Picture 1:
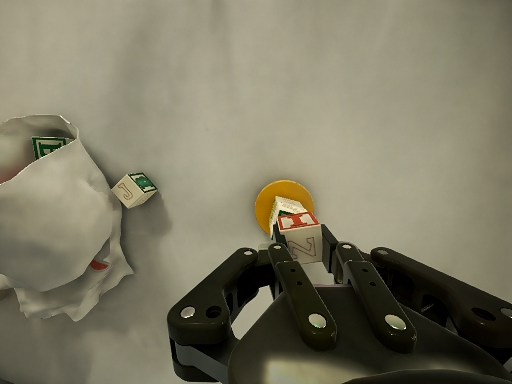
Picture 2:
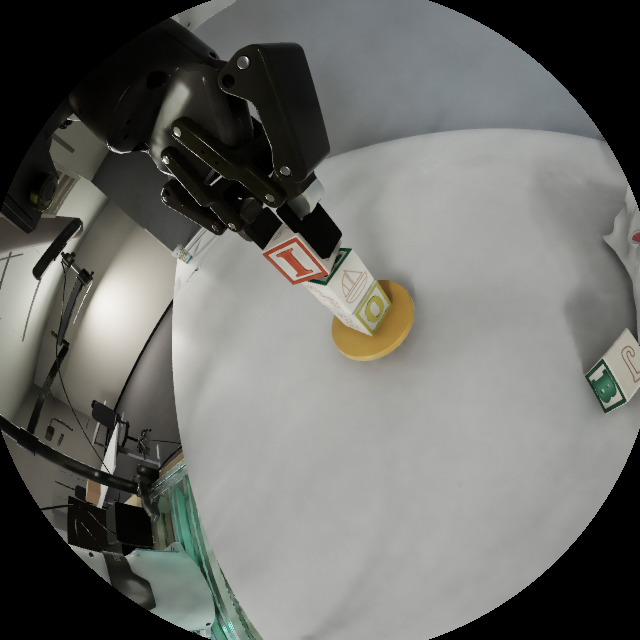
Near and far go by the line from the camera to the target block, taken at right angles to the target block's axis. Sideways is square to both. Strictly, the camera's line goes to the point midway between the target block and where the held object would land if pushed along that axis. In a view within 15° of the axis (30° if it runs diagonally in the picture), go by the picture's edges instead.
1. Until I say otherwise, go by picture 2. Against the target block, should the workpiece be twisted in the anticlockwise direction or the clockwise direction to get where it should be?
clockwise

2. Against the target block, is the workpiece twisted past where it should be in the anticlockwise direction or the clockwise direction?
anticlockwise

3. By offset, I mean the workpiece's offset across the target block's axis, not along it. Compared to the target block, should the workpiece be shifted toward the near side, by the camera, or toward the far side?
Toward the near side, 3.2 mm.

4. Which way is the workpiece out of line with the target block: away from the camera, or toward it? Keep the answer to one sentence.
It is out of line away from the camera.

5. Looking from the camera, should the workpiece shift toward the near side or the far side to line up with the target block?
Near side

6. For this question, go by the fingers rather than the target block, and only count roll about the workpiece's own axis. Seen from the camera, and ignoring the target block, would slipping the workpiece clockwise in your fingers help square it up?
Yes

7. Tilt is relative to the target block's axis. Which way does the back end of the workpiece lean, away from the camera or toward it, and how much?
Away from the camera, 3 degrees.

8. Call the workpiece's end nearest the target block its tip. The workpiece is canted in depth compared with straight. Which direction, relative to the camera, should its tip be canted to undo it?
Away from the camera

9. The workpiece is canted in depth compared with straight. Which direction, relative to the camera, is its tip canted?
Toward the camera

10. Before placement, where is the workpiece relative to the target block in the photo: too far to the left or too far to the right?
It's too far to the left.

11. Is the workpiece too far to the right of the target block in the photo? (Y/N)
N
